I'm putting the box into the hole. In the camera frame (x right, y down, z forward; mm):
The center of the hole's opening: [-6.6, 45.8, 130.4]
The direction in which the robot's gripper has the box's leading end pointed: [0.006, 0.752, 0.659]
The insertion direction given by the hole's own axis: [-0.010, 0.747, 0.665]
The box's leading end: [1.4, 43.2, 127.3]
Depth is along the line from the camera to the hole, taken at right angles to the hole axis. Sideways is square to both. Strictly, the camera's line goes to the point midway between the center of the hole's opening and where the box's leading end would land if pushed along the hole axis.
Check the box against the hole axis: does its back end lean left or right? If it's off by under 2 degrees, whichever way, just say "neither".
neither
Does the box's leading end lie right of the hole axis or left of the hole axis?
Right
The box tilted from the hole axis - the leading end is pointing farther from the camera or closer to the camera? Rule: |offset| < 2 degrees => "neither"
neither
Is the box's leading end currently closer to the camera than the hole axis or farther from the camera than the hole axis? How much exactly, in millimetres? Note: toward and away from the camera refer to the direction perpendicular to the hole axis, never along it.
0.8 mm closer
